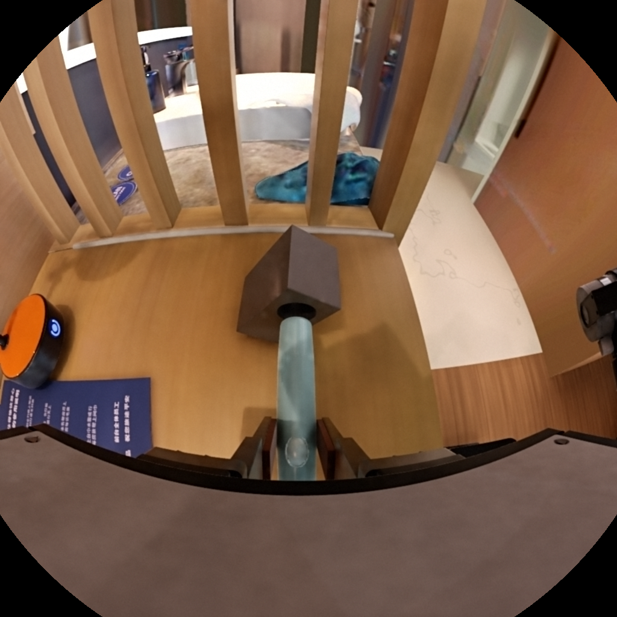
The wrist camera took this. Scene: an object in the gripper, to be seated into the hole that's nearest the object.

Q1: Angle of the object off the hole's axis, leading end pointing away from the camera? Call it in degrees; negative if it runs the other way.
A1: 0
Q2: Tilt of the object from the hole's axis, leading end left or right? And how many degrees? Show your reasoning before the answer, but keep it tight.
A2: Leading end at [296, 322]
50 mm back along its center line: [296, 401]
If it were straight, that would be at [293, 401]
The difference has a component of 2.5 px right
At about 1.77 px/mm, that's 2.5 / 1.77 = 1.4 mm
Its tail end leans asin(1.4 / 50) = 2° that way, so its leading end points left
Final answer: Left, 2°
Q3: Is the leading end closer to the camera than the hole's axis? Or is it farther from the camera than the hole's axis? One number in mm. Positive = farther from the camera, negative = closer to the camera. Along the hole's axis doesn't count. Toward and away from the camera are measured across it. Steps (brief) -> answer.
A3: Leading end at [296, 322], hole at [296, 312]
Gap along the axis ≈ 8.4 mm
Pushed straight in, it lands at [296, 310]
Its miss has a component of 2.3 px closer to the camera
Scale that way ≈ 0.73 px/mm
Offset = 2.3 / 0.73 = 3.2 mm
Final answer: -3.2
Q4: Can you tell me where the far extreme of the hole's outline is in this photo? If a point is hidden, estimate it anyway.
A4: [296, 321]
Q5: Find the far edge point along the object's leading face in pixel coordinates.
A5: [295, 328]
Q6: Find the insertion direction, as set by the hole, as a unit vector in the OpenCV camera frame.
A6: [0.01, -0.87, 0.49]
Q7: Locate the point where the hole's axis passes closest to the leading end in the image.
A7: [296, 324]
